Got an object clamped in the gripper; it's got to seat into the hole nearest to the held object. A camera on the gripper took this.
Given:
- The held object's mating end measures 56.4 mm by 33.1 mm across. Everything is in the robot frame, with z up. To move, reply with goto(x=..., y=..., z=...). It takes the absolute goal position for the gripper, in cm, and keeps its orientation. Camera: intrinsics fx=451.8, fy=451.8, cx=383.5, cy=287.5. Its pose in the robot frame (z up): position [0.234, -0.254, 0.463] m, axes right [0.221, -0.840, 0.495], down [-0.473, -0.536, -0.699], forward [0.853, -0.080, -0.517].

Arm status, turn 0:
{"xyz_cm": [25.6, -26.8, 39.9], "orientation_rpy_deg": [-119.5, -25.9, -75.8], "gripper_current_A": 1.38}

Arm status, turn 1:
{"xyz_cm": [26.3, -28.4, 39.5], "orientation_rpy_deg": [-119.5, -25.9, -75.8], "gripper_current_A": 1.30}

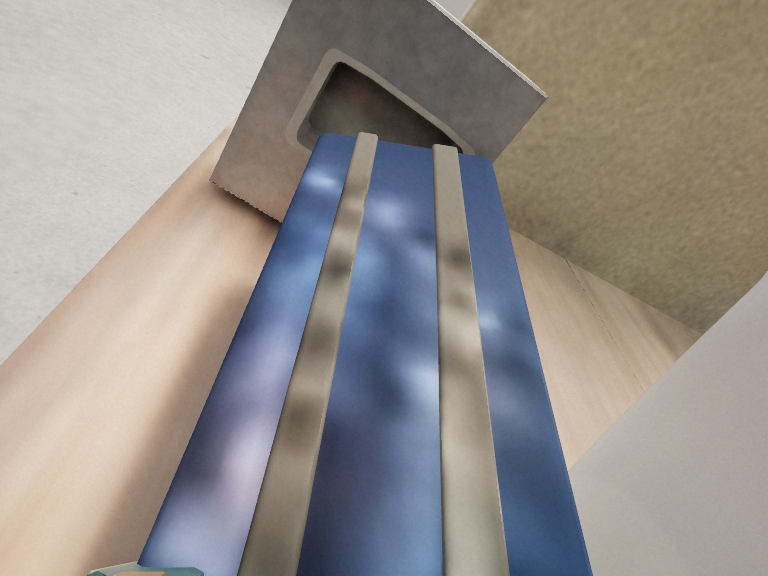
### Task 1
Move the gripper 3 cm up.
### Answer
goto(x=26.3, y=-28.4, z=42.5)
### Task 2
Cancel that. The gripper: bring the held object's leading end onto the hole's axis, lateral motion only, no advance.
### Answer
goto(x=26.1, y=-27.5, z=39.4)
